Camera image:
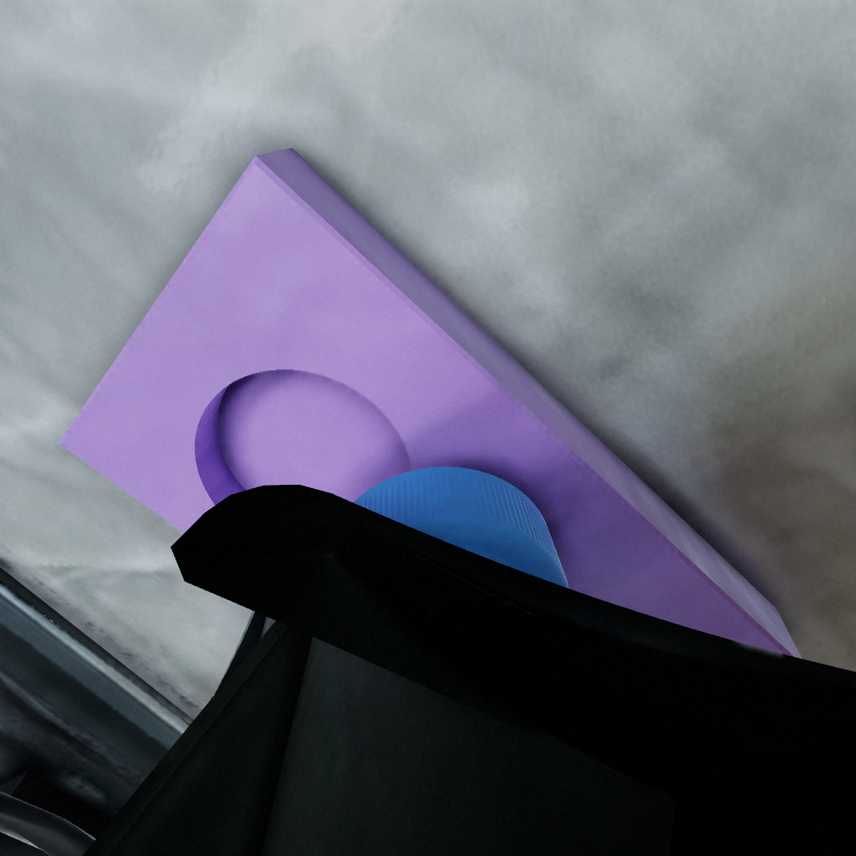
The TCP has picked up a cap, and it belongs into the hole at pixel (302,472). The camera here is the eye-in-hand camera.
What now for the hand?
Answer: Tilt the cap's back end 8.9° to the left and 4.6° further from the camera, pivoting on its leading end. Shift the cap 24.3 mm to the left and 1.0 mm nearer to the camera. Then slide it straight in.

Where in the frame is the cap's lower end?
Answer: [440, 563]

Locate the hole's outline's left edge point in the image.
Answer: [195, 436]

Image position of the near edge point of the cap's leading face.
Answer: [477, 470]

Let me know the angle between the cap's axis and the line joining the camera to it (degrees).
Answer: 39.8

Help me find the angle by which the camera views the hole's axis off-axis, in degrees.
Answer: 37.5

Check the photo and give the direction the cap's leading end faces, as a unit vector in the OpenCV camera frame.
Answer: [-0.05, -0.45, 0.89]

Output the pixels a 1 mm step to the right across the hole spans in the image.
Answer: 6.4

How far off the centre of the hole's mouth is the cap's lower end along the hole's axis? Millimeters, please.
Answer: 9.0 mm

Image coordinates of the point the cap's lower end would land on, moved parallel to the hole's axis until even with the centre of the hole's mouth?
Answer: [446, 525]
